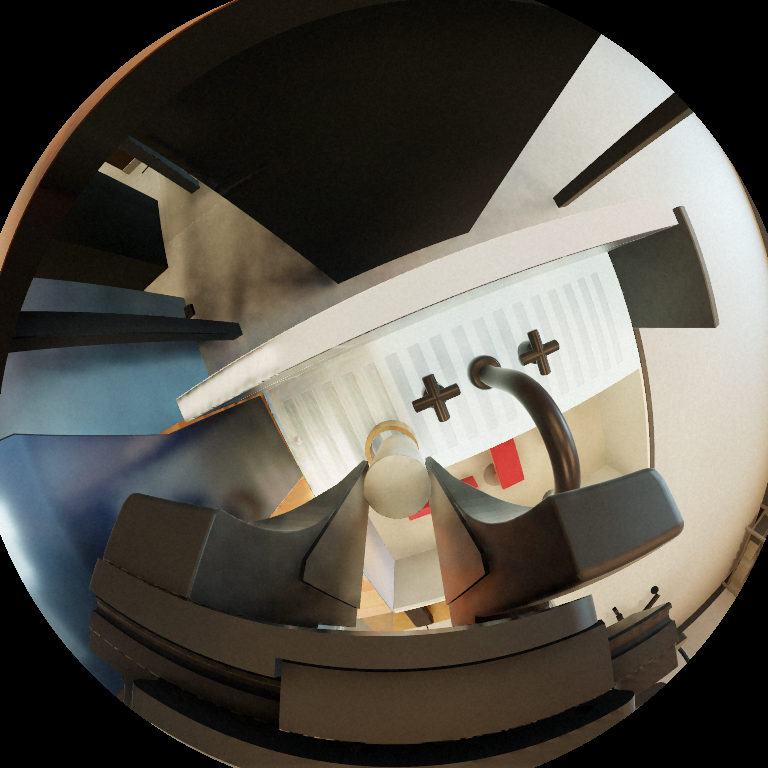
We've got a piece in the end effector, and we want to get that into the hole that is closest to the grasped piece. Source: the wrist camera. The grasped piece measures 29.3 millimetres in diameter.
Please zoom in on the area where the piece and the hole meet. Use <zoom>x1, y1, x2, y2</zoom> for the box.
<zoom>280, 380, 470, 570</zoom>
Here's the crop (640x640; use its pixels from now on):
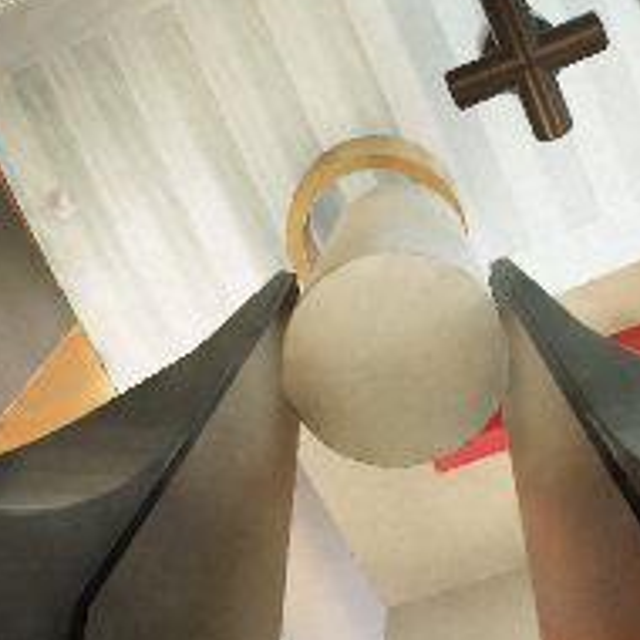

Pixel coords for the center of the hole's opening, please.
(376, 239)

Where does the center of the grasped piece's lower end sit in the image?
(399, 249)

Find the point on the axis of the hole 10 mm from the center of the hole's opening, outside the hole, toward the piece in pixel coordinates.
(375, 257)

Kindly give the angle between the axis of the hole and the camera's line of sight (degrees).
21.6°

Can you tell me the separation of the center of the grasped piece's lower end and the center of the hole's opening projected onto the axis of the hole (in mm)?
4.4 mm

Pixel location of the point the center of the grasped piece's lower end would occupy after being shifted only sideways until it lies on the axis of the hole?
(376, 247)

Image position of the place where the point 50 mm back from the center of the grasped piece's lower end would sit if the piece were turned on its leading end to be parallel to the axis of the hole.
(399, 359)

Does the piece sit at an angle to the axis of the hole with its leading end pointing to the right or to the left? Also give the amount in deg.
right, 0.6°

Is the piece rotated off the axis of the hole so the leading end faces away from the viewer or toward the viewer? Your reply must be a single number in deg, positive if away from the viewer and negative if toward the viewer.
12.6

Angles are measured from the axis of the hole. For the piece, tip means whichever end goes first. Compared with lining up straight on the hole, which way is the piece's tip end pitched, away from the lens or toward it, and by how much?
Away from the lens, 12.6°
